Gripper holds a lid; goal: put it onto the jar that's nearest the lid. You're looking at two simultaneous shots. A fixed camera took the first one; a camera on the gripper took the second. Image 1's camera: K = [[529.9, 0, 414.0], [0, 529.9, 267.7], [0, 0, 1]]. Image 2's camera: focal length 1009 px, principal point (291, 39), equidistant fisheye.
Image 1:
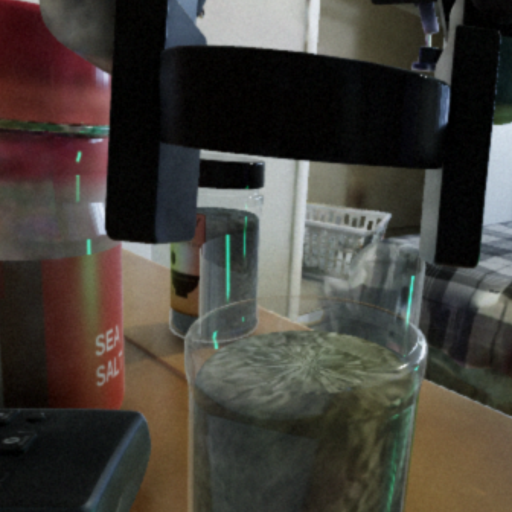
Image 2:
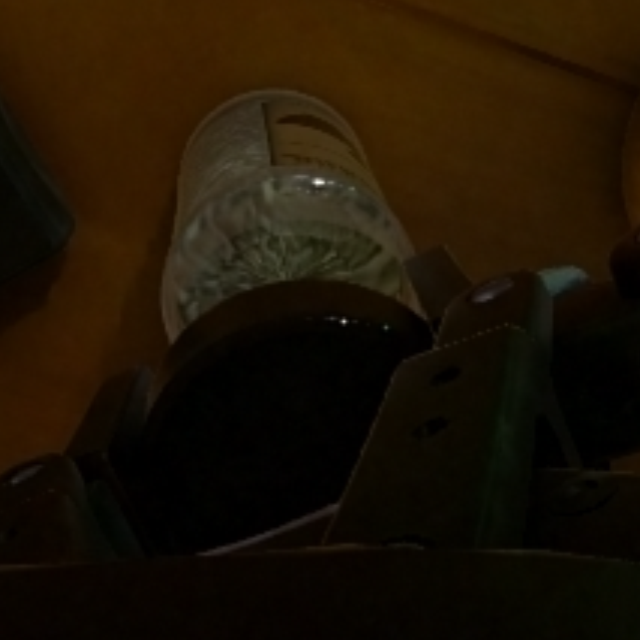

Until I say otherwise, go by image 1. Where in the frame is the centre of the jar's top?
(312, 327)

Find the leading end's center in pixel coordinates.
(309, 154)

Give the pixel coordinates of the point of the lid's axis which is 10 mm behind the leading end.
(313, 91)

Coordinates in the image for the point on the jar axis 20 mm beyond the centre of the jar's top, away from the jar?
(319, 223)

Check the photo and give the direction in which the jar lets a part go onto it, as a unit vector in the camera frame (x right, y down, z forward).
[-0.11, 0.96, 0.24]

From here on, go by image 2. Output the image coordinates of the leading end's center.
(306, 424)

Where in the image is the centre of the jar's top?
(292, 303)

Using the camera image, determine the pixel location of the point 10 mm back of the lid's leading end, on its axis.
(311, 461)

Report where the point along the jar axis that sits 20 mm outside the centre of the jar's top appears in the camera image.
(301, 356)

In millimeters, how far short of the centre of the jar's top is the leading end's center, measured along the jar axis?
32.1 mm

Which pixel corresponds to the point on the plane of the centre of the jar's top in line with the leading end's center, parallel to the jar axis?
(291, 329)

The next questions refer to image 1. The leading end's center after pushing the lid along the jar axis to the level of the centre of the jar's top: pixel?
(298, 335)

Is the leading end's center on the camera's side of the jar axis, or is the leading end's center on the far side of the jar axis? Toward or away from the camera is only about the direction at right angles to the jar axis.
camera's side

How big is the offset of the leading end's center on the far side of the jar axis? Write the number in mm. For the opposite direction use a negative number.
-4.1

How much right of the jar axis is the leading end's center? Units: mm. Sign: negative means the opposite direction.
-2.4

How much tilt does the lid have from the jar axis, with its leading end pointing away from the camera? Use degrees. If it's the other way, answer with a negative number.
-1

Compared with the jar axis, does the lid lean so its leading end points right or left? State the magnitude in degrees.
right, 1°

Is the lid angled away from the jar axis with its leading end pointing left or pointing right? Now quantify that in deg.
right, 1°
